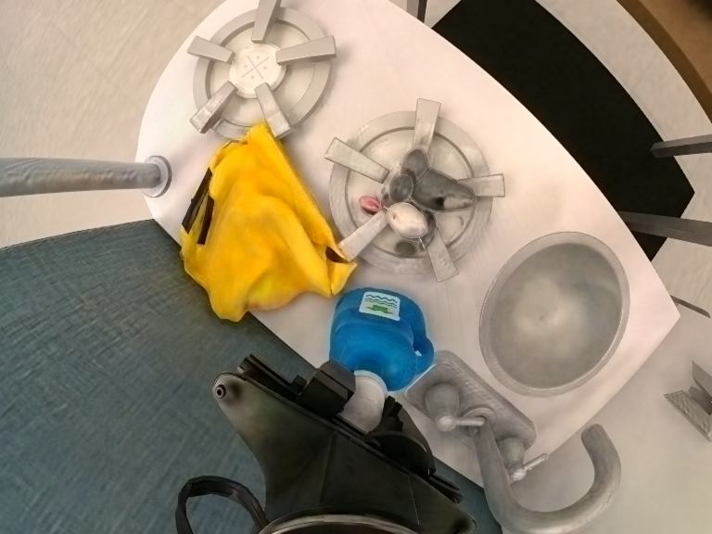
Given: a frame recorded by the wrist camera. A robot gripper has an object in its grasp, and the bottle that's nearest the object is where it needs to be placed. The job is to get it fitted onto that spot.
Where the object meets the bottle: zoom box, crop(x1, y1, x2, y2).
crop(320, 350, 420, 450)
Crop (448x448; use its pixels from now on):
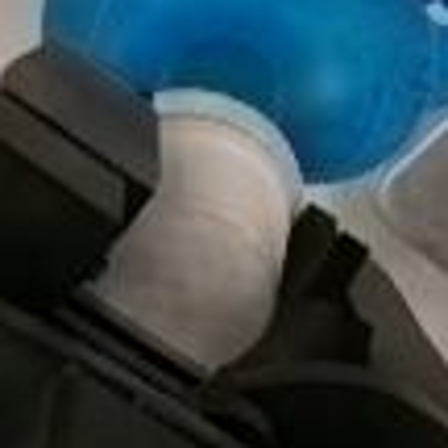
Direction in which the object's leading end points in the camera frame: [0.06, -0.05, 1.00]
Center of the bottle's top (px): (212, 140)
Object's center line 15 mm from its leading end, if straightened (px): (172, 270)
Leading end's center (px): (187, 192)
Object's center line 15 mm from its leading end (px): (181, 252)
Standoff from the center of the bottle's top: 17.2 mm

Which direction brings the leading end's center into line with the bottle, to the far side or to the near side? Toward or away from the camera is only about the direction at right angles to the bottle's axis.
Far side

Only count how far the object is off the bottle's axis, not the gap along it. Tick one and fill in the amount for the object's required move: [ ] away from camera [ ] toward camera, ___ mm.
Away from camera, 3.1 mm

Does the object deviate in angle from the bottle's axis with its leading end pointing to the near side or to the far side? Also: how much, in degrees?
9° to the far side

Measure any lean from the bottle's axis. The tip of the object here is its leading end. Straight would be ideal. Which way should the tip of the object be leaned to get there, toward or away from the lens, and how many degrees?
Toward the lens, 9°

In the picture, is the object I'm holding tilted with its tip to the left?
Yes

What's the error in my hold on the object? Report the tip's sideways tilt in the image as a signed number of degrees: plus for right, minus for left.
-2°
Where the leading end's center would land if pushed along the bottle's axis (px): (202, 116)
